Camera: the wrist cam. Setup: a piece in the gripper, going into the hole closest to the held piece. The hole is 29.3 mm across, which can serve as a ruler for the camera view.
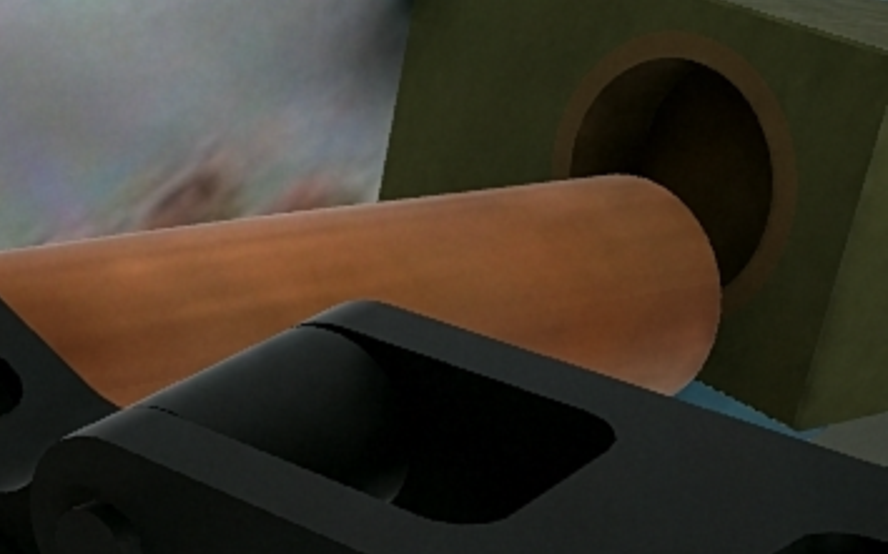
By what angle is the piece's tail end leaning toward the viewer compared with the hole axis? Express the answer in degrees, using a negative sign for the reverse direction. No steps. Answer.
0
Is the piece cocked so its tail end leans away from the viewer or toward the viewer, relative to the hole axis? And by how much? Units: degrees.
0 degrees
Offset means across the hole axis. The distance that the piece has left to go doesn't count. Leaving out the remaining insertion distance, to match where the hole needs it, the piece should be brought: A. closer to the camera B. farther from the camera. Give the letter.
B
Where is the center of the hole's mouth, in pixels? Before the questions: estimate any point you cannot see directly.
(665, 181)
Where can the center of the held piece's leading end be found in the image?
(632, 288)
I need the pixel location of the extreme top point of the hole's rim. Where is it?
(649, 56)
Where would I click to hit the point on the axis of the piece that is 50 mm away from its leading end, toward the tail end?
(276, 350)
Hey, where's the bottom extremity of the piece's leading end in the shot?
(647, 403)
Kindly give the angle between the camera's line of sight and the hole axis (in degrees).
40 degrees
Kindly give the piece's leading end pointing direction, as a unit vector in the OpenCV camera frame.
[0.84, -0.14, 0.53]
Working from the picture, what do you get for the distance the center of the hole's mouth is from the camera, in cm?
22.5 cm
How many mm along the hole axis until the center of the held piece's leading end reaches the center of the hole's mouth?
15.2 mm
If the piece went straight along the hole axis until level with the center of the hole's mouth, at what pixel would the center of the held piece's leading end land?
(723, 274)
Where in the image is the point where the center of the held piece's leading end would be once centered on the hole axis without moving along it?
(574, 191)
